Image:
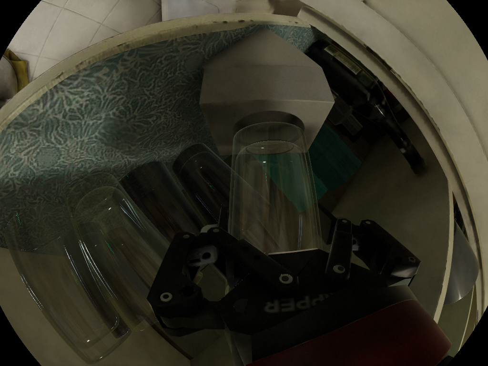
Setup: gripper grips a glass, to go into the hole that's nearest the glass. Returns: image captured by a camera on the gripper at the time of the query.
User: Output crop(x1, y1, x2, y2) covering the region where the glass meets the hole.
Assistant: crop(130, 50, 400, 320)
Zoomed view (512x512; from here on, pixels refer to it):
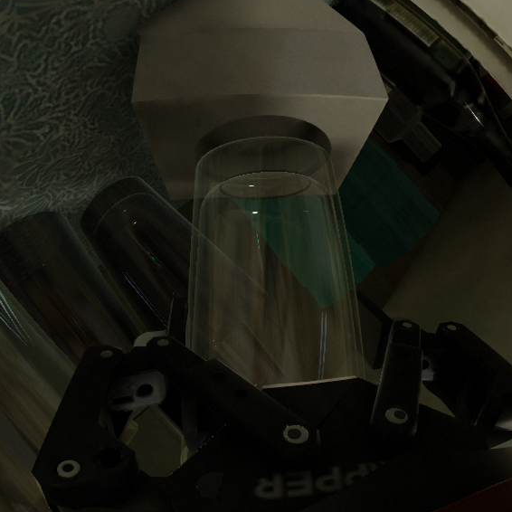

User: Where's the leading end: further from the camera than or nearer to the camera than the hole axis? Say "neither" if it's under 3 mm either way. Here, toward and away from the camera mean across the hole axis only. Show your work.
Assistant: Leading end at (263, 161), hole at (262, 157)
Gap along the axis ≈ 5.3 mm
Pushed straight in, it lands at (262, 152)
Its miss has a component of 5.2 px nearer to the camera
Scale that way ≈ 1.06 px/mm
Offset = 5.2 / 1.06 = 4.9 mm
Answer: Nearer

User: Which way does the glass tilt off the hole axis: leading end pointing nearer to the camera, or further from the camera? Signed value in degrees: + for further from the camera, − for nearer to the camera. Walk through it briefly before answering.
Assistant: Leading end at (263, 161)
50 mm back along its center line: (270, 267)
If it were straight, that would be at (271, 265)
The difference has a component of 4.1 px further from the camera
At about 0.53 px/mm, that's 4.1 / 0.53 = 7.7 mm
Its rear end leans asin(7.7 / 50) = 9° that way, so its leading end points nearer to the camera
Answer: -9

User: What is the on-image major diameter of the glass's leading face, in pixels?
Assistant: 129 px

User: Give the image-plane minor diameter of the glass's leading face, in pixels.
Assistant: 47 px

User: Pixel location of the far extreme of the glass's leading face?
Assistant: (264, 181)

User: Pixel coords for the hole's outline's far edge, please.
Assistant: (265, 187)

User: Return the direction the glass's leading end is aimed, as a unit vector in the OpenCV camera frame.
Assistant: [-0.04, -0.99, 0.12]

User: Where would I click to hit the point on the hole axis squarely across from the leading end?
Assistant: (263, 166)

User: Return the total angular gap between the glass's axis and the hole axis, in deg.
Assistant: 9°
